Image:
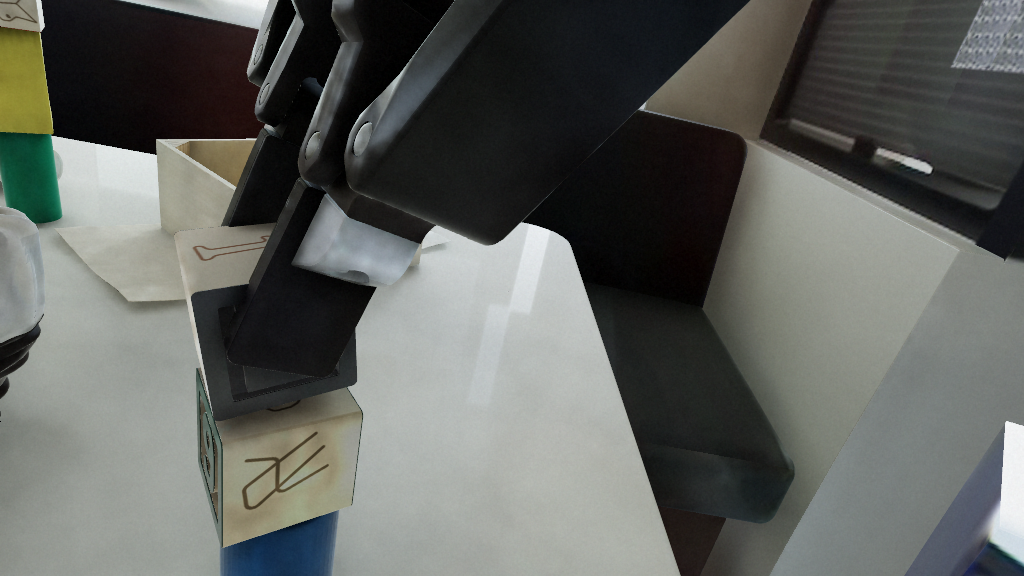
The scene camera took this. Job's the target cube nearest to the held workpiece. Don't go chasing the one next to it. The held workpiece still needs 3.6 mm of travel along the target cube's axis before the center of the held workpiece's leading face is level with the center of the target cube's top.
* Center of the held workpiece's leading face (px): [274, 364]
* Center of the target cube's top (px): [279, 388]
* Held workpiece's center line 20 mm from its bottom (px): [266, 291]
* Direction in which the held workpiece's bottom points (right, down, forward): [-0.11, 0.88, 0.47]
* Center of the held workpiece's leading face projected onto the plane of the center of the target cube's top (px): [274, 377]
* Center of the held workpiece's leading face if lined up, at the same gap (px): [279, 376]
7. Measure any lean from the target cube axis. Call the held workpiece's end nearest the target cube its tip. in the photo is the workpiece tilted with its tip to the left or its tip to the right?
right
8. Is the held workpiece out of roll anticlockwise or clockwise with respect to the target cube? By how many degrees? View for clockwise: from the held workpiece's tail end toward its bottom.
Clockwise, 2 degrees
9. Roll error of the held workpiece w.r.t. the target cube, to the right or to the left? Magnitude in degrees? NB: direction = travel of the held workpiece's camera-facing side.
Left, 2 degrees
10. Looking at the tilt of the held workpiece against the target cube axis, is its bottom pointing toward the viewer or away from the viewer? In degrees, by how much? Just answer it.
Away, 1 degree
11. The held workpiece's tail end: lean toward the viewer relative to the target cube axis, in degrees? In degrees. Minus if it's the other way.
+1
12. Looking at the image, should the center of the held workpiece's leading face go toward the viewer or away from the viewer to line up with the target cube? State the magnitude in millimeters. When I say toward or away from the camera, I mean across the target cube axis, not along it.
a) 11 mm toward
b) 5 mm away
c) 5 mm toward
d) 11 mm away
c
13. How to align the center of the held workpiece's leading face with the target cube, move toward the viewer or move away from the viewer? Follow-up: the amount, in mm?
Toward, 5 mm
